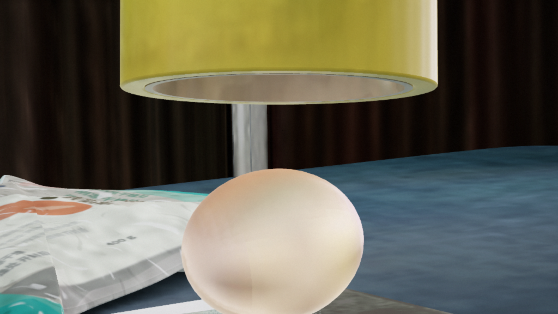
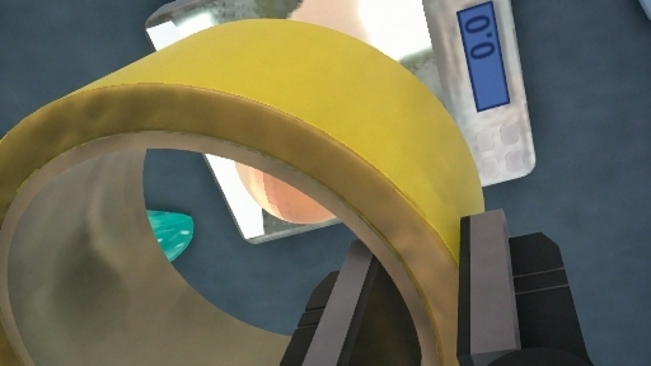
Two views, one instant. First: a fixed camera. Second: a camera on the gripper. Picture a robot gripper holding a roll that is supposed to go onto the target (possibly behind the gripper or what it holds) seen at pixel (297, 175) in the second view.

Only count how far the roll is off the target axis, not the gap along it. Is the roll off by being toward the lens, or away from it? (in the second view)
Toward the lens, 2.6 mm.
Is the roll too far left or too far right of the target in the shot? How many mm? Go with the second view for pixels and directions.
Left, 1.4 mm
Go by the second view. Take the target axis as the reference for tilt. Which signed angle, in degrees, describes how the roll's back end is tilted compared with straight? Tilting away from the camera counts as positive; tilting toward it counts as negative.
-2.4°
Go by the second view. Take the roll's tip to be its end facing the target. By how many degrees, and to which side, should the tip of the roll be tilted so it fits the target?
10.5° to the left
